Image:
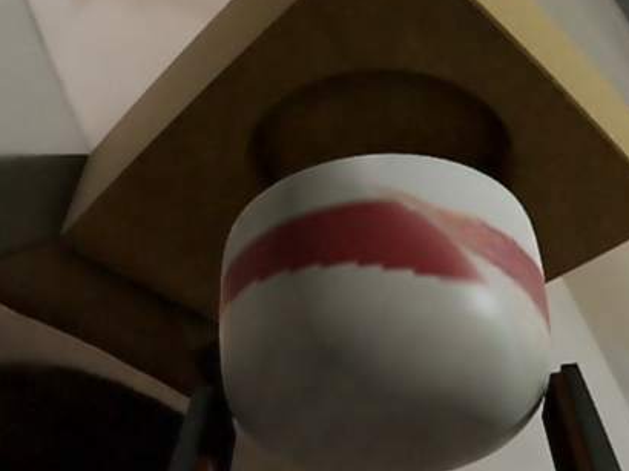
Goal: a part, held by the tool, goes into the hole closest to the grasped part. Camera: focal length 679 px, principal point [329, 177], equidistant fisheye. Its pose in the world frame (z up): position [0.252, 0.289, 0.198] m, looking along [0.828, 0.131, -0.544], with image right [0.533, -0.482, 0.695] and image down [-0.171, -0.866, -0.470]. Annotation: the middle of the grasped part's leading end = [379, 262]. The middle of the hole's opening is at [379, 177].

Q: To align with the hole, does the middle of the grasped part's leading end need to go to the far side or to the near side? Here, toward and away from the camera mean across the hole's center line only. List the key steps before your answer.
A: Leading end at [379, 262], hole at [379, 177]
Gap along the axis ≈ 32.2 mm
Pushed straight in, it lands at [379, 169]
Its miss has a component of 7.9 px to the near side
Scale that way ≈ 2.43 px/mm
Offset = 7.9 / 2.43 = 3.3 mm
Final answer: Far side

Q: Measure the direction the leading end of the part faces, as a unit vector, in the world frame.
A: [0.69, 0.72, -0.05]

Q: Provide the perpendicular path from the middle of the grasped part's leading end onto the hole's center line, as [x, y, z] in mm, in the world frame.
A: [1.7, -1.8, -2.1]

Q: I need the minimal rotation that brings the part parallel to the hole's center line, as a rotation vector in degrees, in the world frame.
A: [2, -2, -2]

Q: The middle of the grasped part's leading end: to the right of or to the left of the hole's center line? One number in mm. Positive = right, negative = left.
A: -0.1

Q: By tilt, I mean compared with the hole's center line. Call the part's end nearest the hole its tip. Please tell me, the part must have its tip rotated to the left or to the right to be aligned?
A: To the right.

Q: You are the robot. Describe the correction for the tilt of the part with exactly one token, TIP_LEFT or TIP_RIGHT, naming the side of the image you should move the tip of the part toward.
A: TIP_RIGHT
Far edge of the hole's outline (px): [380, 259]
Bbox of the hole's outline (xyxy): [243, 68, 515, 259]
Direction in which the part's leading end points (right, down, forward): [-0.01, -0.72, 0.69]
